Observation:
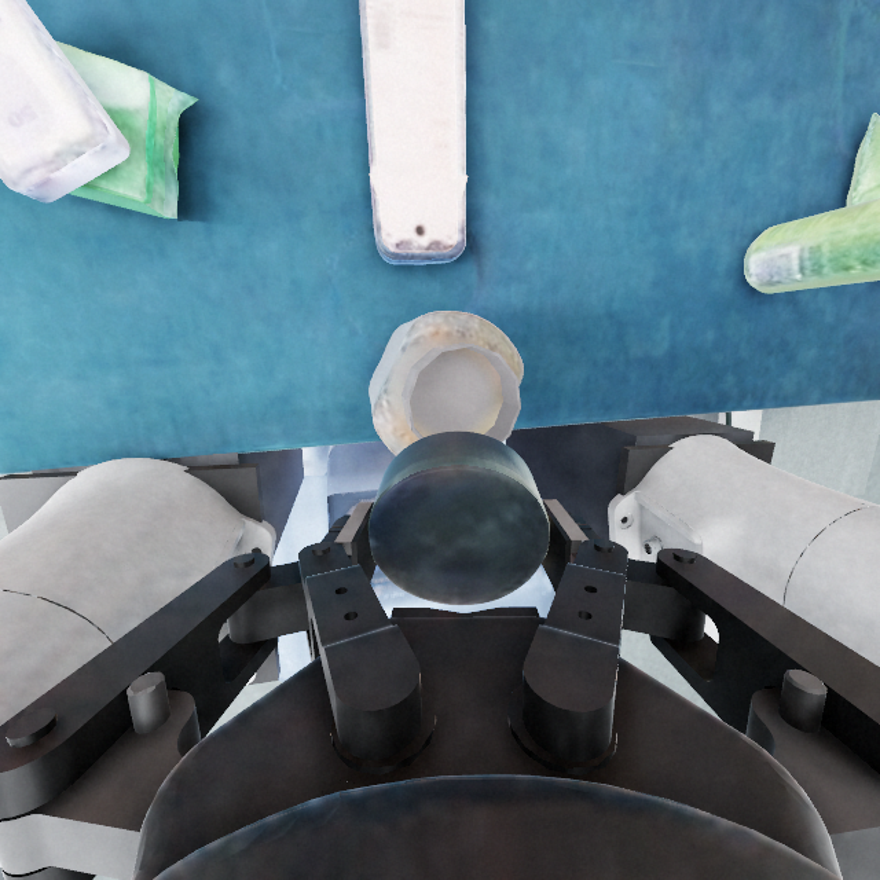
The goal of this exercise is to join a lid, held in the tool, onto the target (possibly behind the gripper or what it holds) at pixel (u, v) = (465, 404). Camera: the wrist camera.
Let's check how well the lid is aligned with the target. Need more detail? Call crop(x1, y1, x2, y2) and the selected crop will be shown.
crop(280, 280, 630, 630)
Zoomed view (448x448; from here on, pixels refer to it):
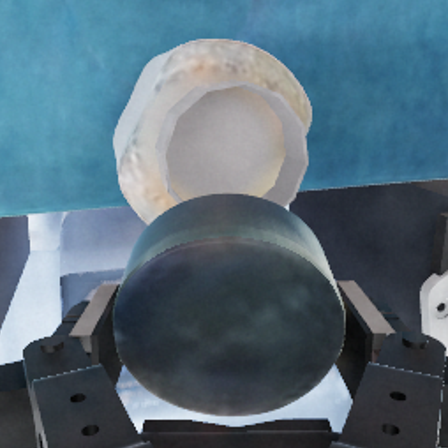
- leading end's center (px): (226, 283)
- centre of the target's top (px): (237, 158)
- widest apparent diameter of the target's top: 151 px
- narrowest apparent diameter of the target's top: 142 px
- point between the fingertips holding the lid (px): (227, 315)
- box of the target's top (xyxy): [163, 81, 307, 230]
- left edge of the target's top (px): (162, 161)
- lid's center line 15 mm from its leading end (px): (228, 314)
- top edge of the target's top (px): (238, 80)
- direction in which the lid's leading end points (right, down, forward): [0.02, -0.45, 0.89]
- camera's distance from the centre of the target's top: 18.4 cm
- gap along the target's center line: 36.2 mm
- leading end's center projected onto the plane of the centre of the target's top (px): (203, 245)
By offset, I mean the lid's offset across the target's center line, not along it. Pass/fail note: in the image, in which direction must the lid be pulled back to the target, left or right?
Right
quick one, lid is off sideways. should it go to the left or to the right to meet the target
to the right
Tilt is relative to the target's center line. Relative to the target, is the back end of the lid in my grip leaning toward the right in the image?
No
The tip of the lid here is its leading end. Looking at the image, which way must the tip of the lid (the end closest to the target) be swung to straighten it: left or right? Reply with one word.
left
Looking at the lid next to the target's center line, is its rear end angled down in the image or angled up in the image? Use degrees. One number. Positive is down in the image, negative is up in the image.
12
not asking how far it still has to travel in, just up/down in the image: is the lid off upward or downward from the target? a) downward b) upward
a
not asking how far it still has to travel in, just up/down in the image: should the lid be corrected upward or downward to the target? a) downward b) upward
b
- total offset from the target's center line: 34.5 mm
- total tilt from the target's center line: 18 degrees
